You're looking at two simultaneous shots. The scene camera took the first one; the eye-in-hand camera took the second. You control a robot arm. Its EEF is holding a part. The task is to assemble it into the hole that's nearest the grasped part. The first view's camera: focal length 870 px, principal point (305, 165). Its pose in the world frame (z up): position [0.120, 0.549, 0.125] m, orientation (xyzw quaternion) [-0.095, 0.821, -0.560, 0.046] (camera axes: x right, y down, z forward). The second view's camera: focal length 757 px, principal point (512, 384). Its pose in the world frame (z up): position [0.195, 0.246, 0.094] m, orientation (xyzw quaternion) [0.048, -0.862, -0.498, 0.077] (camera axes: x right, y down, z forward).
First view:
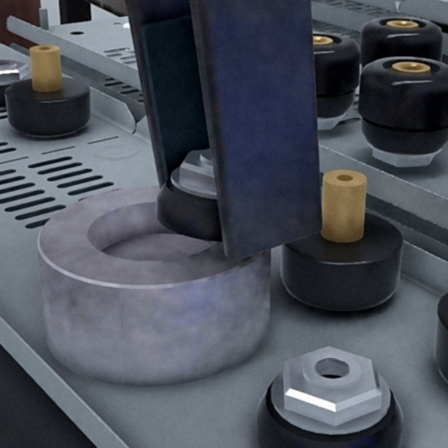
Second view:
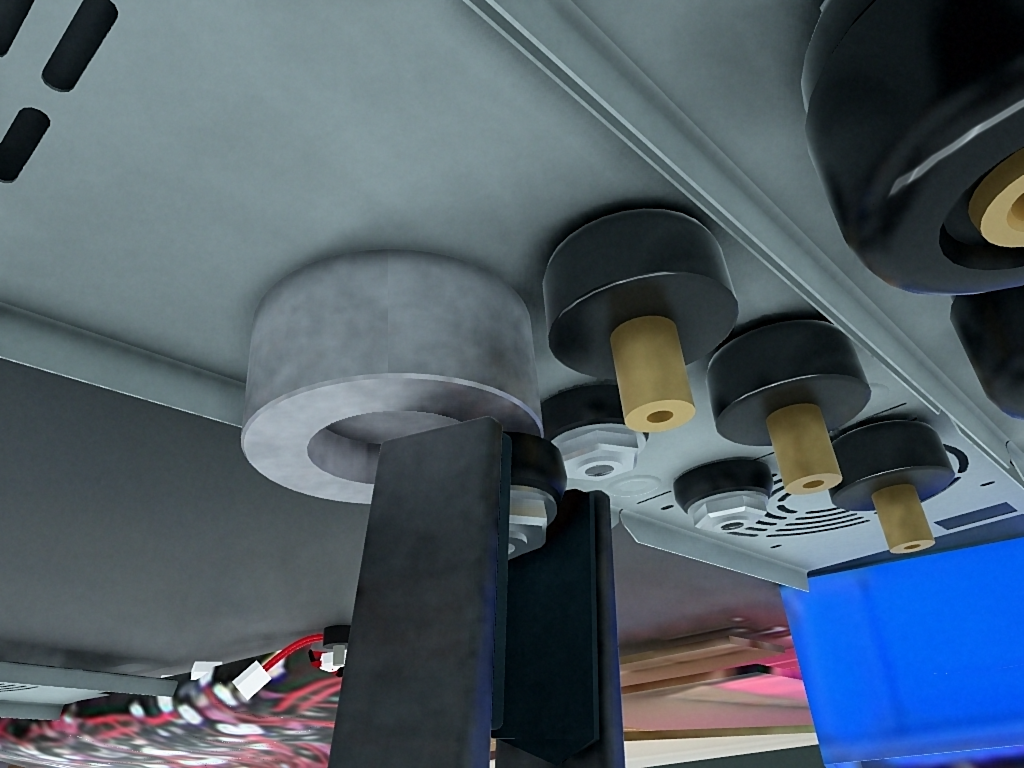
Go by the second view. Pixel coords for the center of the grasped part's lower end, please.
(483, 473)

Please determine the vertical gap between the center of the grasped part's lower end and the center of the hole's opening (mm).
5

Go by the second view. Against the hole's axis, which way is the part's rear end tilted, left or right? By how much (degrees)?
4° right

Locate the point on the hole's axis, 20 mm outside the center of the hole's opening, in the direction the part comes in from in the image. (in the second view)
(398, 558)

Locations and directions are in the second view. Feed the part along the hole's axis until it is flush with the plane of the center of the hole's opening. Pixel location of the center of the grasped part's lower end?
(481, 449)

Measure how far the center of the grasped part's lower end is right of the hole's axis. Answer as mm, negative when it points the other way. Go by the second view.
+16

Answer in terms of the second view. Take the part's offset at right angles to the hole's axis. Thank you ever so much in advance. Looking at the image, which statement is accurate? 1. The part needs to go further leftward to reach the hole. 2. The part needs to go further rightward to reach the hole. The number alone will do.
1

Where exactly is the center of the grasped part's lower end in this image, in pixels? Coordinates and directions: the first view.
(220, 216)

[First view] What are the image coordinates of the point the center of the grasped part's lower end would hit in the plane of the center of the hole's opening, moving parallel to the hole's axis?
(220, 236)

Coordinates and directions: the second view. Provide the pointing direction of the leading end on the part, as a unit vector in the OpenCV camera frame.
[-0.15, -0.82, 0.55]

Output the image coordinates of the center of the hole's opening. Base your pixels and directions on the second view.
(396, 451)

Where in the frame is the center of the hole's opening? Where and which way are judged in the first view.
(156, 229)

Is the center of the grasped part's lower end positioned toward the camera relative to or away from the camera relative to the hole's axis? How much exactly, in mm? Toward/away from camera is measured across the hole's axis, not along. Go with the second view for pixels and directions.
1 mm away

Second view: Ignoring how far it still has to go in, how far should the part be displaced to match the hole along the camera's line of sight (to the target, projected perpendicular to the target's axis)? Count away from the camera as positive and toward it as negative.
-1 mm

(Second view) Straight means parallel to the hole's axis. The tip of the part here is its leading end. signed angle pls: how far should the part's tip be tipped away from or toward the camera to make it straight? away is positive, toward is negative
-5°

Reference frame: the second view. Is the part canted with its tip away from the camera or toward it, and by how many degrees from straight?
Tip away from the camera, 5°

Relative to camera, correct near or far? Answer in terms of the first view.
Far

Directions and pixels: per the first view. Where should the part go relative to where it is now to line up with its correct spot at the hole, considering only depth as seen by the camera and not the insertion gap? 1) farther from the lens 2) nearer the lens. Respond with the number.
1
